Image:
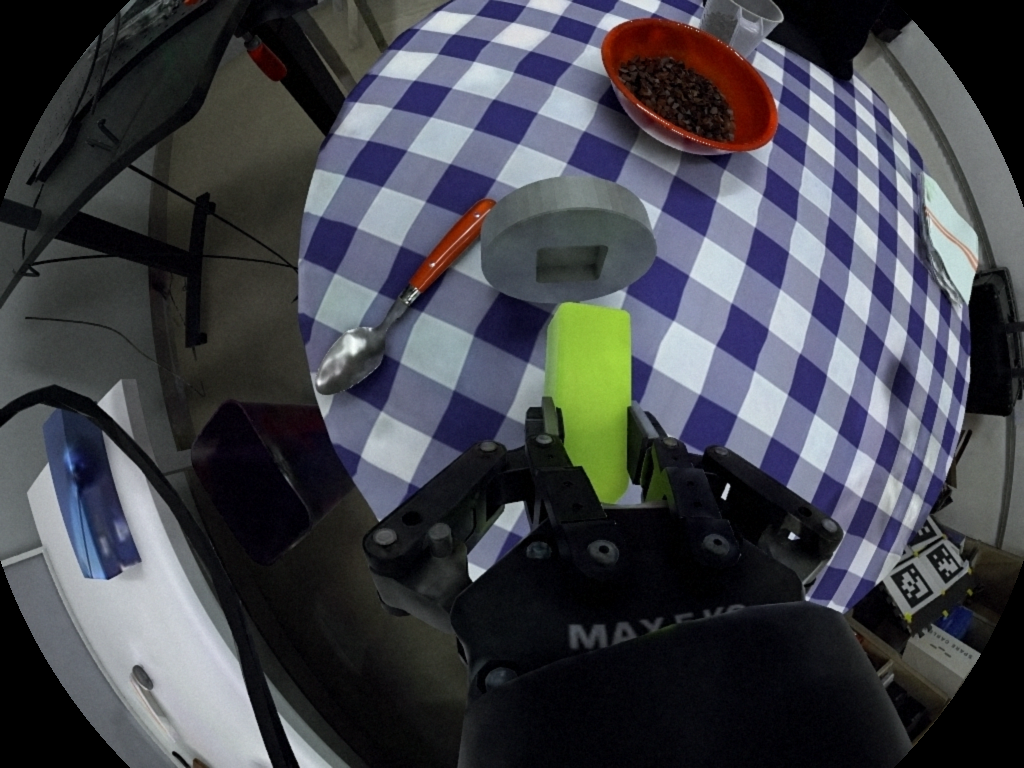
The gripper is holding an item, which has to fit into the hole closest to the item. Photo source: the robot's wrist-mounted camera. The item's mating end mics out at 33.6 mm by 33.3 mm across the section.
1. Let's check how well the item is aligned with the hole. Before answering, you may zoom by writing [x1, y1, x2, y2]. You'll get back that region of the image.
[390, 170, 760, 540]
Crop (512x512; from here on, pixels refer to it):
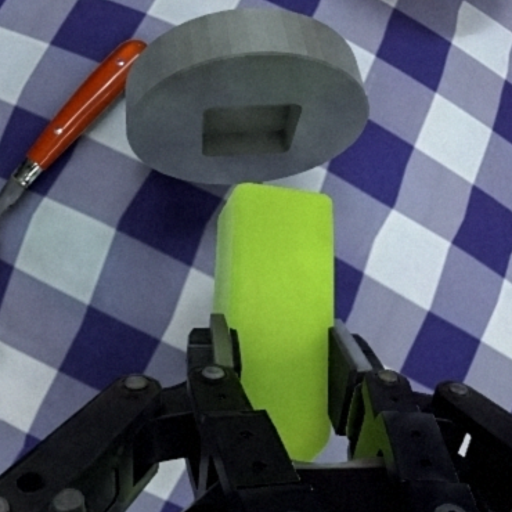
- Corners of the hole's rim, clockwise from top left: (202, 107), (303, 103), (288, 152), (202, 157)
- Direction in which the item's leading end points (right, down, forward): [0.07, -0.98, 0.21]
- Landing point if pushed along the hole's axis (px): (261, 131)
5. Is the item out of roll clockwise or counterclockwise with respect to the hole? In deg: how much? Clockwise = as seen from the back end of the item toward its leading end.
Clockwise, 9°
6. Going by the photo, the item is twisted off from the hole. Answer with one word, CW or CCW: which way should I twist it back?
CCW
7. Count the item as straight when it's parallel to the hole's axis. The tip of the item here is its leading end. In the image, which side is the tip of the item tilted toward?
Right
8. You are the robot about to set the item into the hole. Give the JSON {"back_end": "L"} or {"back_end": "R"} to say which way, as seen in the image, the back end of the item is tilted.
{"back_end": "L"}
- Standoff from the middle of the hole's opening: 30 mm
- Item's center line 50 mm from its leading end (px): (268, 347)
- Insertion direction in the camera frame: [-0.06, -0.97, 0.24]
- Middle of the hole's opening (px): (249, 131)
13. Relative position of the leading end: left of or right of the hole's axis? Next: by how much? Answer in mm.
Right, 4 mm
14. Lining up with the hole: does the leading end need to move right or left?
Left
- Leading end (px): (272, 203)
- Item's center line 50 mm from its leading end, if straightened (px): (289, 346)
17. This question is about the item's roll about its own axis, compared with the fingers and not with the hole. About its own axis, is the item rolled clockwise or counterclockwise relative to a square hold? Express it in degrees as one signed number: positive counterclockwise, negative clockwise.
-7
